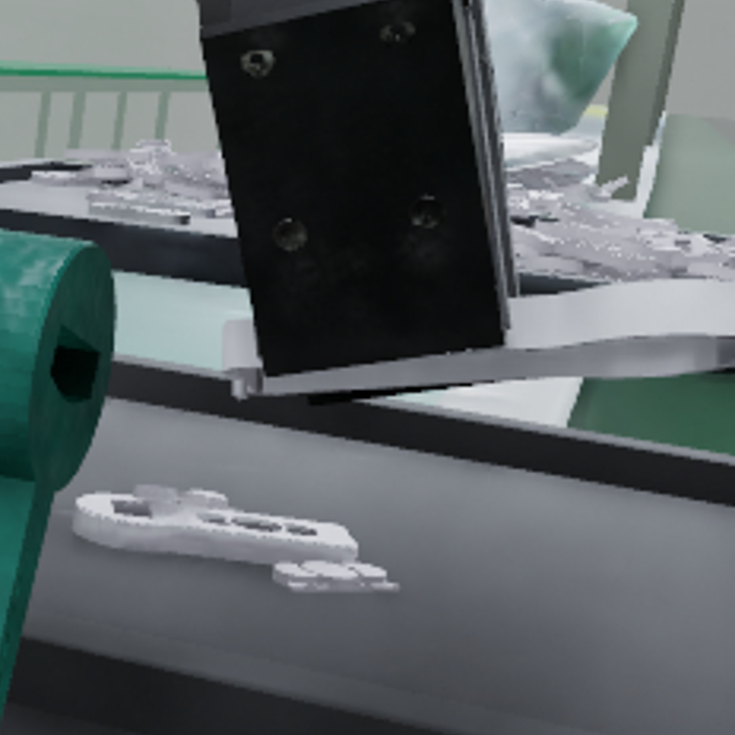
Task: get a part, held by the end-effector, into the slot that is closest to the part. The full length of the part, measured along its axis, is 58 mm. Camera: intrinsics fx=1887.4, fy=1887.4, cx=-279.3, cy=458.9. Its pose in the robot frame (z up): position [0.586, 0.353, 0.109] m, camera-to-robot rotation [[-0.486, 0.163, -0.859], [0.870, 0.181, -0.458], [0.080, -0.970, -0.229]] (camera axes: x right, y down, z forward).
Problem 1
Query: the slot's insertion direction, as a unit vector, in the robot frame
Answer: [0.00, -1.00, 0.00]

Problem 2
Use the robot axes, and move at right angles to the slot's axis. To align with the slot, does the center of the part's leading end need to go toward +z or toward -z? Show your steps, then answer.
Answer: Move toward the bottom of the picture ≈ 3.7 mm, along [0.17, 0.00, -0.99]
Move away from the viewer ≈ 2.0 mm, along [-0.99, 0.00, -0.17]
z: 3.7 × -0.99 + 2.0 × -0.17 = -4.0 mm
So: -z

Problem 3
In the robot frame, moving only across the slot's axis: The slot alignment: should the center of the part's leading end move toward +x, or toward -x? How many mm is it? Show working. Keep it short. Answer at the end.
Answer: Move toward the bottom of the picture ≈ 3.7 mm, along [0.17, 0.00, -0.99]
Move away from the viewer ≈ 2.0 mm, along [-0.99, 0.00, -0.17]
x: 3.7 × 0.17 + 2.0 × -0.99 = -1.4 mm
So: 1.4 mm -x

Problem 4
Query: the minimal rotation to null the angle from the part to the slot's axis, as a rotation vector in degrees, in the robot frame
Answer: [-13, 0, -3]
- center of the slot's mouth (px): (74, 370)
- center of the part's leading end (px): (234, 366)
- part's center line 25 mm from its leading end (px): (449, 352)
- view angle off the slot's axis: 73°
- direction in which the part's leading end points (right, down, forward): [-0.89, 0.05, 0.45]
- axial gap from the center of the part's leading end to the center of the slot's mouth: 20.7 mm
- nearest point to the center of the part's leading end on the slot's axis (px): (232, 396)
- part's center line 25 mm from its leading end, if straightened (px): (446, 399)
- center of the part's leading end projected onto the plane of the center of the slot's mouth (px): (74, 341)
